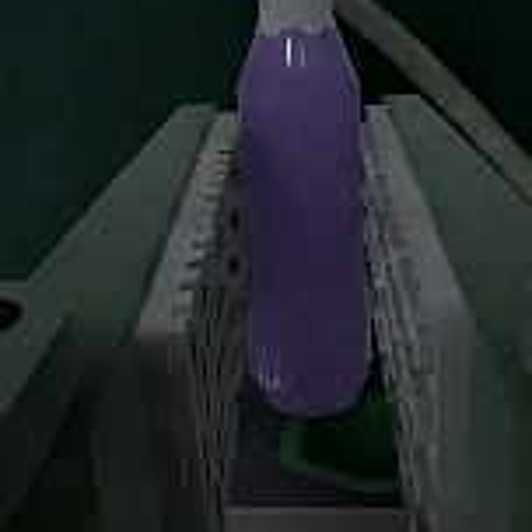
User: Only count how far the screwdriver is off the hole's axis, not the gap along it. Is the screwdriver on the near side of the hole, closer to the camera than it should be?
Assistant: No
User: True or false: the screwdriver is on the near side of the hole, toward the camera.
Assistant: False
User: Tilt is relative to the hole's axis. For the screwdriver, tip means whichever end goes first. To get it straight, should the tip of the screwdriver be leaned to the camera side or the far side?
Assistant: Lean it 6° to the far side.
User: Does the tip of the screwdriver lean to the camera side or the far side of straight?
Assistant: It leans to the camera side, by 6°.
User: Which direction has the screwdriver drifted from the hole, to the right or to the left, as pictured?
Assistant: It has drifted to the left.
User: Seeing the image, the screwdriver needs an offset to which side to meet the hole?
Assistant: The right
